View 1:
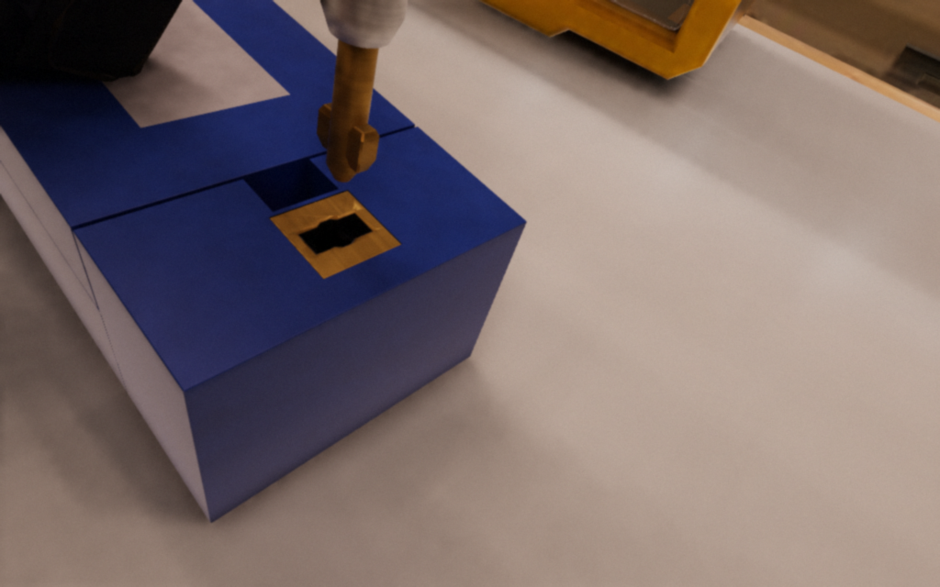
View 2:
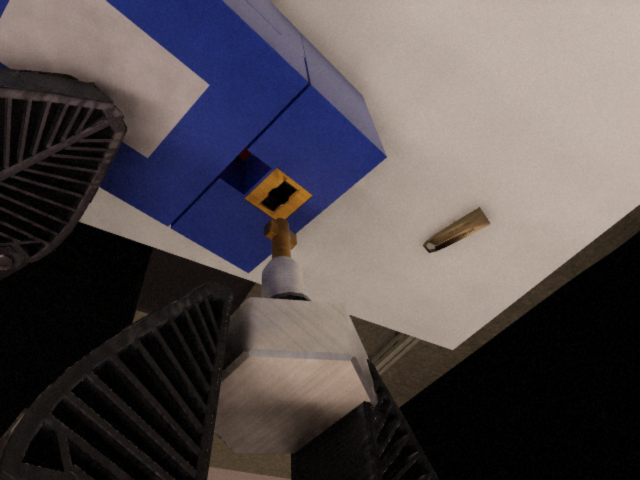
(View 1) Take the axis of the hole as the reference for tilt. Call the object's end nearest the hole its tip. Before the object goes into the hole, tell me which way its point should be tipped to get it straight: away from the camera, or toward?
Away
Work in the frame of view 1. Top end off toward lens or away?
away
